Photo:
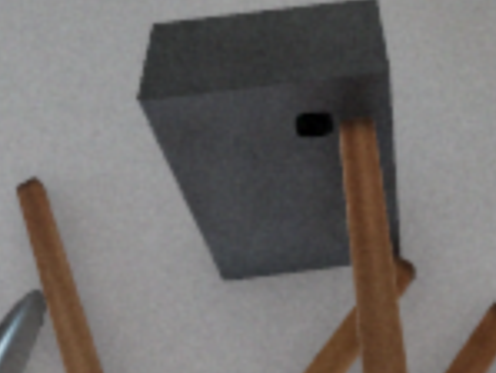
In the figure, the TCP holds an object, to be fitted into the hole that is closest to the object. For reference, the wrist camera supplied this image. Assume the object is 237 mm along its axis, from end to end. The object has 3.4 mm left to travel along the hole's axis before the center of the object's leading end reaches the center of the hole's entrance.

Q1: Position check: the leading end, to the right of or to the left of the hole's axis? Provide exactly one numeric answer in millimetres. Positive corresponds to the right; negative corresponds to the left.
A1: 9.2
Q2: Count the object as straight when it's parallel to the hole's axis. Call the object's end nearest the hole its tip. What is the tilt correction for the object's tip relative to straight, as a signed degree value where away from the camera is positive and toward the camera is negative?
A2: +9°
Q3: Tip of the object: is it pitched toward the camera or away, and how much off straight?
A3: Toward, 9°
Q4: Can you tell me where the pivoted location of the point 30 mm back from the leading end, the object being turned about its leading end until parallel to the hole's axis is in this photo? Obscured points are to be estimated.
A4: (371, 250)
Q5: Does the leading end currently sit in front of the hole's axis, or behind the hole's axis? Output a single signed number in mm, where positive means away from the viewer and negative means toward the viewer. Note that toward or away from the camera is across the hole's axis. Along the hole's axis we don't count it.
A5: -2.6
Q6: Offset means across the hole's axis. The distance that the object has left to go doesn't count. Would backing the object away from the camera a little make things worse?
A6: No
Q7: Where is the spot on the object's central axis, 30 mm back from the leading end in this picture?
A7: (372, 261)
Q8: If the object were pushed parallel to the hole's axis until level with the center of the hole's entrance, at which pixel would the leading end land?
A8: (354, 113)
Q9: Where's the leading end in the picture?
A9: (356, 125)
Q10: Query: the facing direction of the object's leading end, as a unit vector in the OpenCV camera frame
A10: [-0.10, -0.79, 0.60]
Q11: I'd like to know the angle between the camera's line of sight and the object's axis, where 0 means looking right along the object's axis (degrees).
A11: 58°
